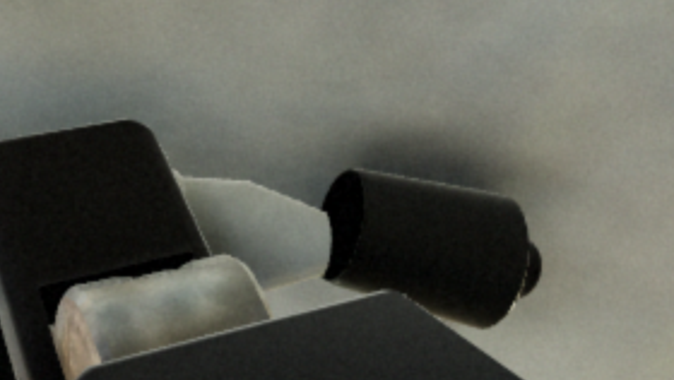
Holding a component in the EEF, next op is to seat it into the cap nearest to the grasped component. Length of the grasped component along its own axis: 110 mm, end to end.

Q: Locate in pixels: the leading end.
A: (322, 243)

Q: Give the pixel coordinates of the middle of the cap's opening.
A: (338, 224)

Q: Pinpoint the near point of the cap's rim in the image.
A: (361, 229)

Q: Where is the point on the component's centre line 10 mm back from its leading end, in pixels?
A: (244, 239)

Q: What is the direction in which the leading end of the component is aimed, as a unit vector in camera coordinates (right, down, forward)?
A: [0.97, 0.09, 0.22]

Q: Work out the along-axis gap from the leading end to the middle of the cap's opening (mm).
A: 4.3 mm

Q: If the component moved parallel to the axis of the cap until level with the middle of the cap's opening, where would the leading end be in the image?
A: (352, 250)

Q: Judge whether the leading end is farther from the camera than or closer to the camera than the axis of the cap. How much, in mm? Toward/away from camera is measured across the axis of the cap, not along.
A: closer, 6.0 mm

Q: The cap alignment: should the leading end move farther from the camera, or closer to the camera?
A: farther

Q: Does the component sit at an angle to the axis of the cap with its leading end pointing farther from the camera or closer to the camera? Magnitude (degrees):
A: closer, 6°

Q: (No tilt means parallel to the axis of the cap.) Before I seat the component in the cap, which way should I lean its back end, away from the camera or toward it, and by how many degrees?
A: Toward the camera, by 6 degrees.

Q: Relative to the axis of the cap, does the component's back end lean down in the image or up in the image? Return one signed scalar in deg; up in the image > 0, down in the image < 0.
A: -10

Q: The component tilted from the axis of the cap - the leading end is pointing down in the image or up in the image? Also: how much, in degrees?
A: up, 10°

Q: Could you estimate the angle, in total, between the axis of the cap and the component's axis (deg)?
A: 12°
